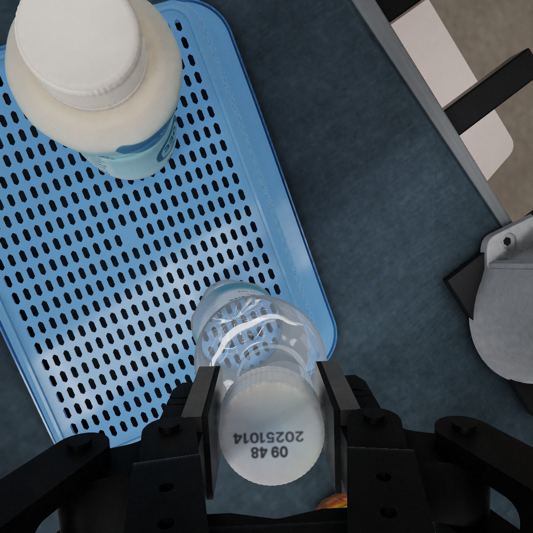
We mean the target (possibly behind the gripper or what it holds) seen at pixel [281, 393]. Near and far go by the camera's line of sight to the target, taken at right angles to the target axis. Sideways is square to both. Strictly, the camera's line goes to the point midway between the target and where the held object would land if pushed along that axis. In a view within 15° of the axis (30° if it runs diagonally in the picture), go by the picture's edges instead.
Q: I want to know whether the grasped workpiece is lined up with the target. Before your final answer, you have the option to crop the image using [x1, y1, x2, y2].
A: [170, 293, 410, 533]
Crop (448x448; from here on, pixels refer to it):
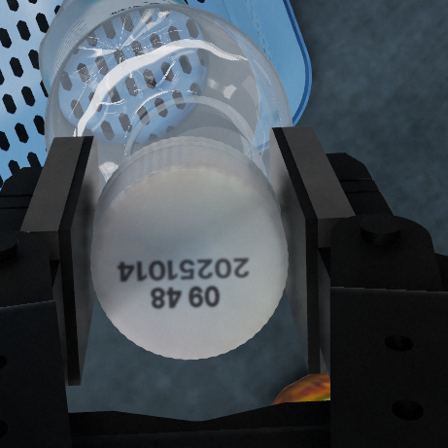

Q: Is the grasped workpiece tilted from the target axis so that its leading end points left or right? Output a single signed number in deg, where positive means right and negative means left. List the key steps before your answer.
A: Leading end at (188, 229)
10 mm back along its center line: (189, 252)
If it were straight, that would be at (200, 254)
The difference has a component of 9.1 px left
At about 6.75 px/mm, that's 9.1 / 6.75 = 1.3 mm
Its back end leans asin(1.3 / 10) = 7° that way, so its leading end points right
=> 7

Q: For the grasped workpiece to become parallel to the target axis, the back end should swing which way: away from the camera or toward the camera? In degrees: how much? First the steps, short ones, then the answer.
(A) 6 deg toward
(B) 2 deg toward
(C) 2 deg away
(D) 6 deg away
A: Leading end at (188, 229)
10 mm back along its center line: (189, 252)
If it were straight, that would be at (200, 254)
The difference has a component of 6.9 px toward the camera
At about 6.32 px/mm, that's 6.9 / 6.32 = 1.1 mm
Its back end leans asin(1.1 / 10) = 6° that way, so its leading end points away from the camera
=> D

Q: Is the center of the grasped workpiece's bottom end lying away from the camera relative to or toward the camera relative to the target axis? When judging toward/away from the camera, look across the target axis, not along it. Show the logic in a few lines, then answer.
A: Leading end at (188, 229), target at (206, 188)
Gap along the axis ≈ 33.2 mm
Pushed straight on, it lands at (156, 167)
Its miss has a component of 43.6 px toward the camera
Scale that way ≈ 4.86 px/mm
Offset = 43.6 / 4.86 = 9.0 mm
=> toward
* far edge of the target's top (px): (236, 240)
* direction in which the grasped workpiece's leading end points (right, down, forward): [0.00, -0.04, 1.00]
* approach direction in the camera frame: [-0.18, -0.07, 0.98]
